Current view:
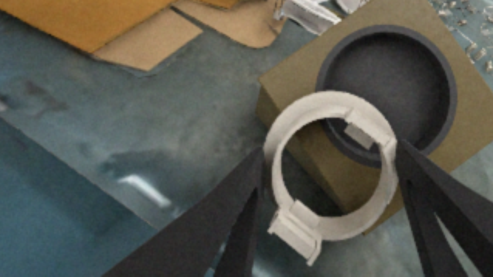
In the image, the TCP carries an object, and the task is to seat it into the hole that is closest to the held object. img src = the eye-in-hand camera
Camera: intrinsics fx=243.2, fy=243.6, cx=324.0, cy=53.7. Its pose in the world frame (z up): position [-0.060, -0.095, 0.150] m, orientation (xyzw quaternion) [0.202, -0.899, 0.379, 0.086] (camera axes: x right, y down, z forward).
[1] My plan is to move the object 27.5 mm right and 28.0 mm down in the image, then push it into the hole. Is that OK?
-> No. That move goes the wrong way. Swing the object's tail end 5° down in the image, pivoting on its leading end. Shift the object 27.5 mm right and 28.0 mm up in the image. Then push it straight in.
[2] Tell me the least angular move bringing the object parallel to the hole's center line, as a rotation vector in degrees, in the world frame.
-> [-4, -2, 2]
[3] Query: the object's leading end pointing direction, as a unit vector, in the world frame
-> [-0.05, -0.63, -0.78]
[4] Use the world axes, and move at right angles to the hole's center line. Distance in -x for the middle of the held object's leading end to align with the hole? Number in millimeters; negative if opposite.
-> 12.9
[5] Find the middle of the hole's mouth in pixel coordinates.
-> [386, 95]
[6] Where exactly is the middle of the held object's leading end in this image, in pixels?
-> [330, 160]
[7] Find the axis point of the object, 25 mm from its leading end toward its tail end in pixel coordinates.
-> [333, 181]
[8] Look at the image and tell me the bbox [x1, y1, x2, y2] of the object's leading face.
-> [262, 91, 399, 234]
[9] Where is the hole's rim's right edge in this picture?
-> [450, 95]
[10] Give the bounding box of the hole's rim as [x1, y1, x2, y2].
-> [322, 32, 449, 161]
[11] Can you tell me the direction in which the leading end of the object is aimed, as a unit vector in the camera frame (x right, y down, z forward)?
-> [0.00, 0.13, 0.99]
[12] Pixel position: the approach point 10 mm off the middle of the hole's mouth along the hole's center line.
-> [392, 98]
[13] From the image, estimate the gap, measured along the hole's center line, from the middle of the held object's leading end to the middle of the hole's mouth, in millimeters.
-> 6.6 mm
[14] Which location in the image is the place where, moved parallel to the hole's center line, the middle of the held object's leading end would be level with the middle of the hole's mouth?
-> [330, 154]
